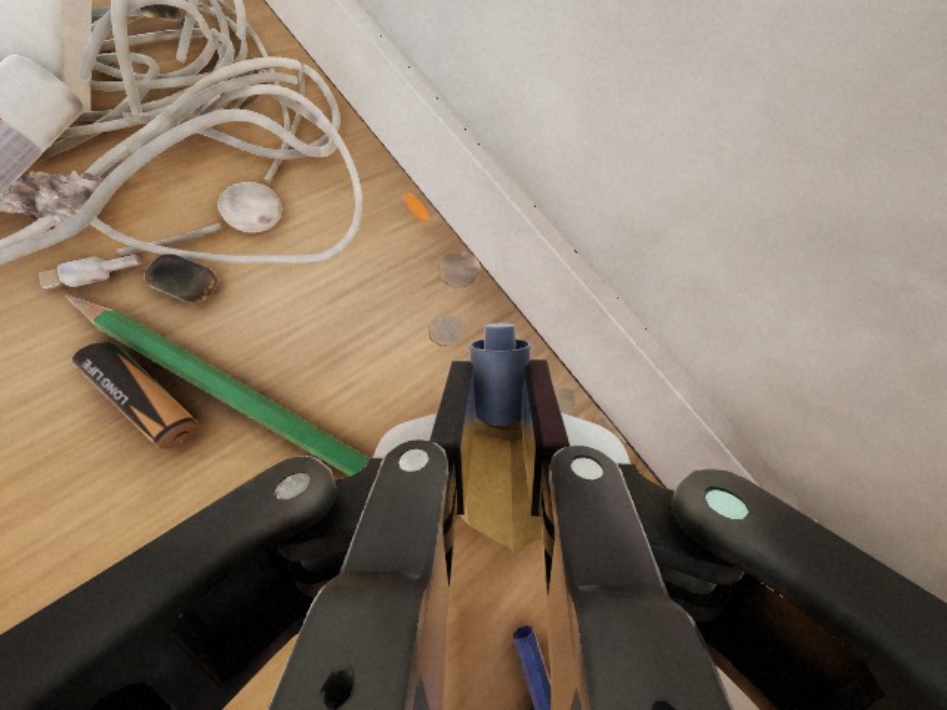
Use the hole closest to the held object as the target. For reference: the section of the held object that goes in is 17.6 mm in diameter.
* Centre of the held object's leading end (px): (500, 415)
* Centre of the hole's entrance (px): (511, 414)
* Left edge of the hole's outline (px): (479, 414)
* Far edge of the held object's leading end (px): (500, 405)
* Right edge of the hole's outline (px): (544, 414)
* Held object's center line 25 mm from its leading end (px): (499, 336)
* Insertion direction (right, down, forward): [0.06, 0.96, 0.26]
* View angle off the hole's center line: 64°
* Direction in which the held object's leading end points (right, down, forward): [0.03, 0.97, 0.24]
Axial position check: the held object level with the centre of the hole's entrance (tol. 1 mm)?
No
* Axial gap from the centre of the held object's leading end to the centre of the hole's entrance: 7.2 mm
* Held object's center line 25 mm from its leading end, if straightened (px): (497, 336)
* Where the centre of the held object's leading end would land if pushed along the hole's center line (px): (500, 436)
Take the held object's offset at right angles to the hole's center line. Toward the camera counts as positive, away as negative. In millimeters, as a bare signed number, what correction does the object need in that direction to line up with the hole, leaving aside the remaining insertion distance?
-15.3
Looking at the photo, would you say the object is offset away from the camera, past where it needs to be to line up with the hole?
No
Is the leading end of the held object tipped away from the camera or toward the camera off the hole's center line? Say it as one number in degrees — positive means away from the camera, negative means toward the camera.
-2
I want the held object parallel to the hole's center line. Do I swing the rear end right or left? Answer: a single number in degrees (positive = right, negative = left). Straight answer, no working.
-2
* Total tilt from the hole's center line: 2°
